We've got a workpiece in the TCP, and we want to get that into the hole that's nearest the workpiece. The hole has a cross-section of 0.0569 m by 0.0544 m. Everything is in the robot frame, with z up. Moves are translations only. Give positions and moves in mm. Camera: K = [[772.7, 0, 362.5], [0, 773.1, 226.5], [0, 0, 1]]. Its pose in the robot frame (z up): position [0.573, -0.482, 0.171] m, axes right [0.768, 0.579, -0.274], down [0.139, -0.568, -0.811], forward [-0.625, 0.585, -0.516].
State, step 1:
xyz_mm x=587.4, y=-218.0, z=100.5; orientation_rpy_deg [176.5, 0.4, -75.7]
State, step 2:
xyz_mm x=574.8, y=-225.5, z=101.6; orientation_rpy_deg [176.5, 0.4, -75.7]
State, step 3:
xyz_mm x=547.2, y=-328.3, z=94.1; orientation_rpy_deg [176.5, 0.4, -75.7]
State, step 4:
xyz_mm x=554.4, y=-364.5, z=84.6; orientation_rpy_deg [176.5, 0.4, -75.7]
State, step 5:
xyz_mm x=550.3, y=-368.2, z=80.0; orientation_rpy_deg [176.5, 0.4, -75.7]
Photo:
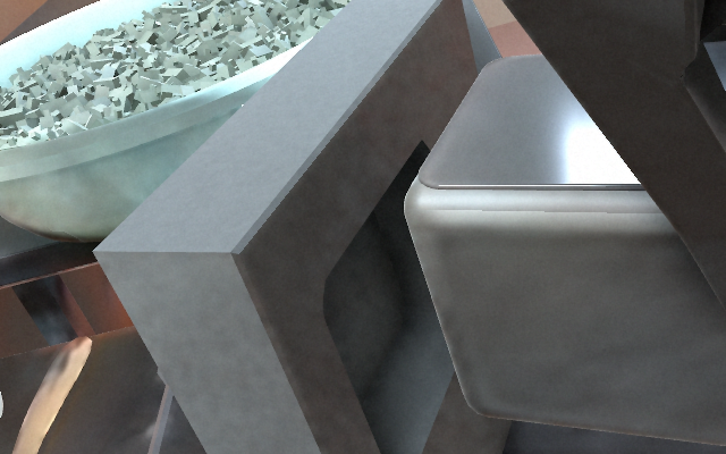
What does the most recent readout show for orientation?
[176.5, 0.4, -75.7]
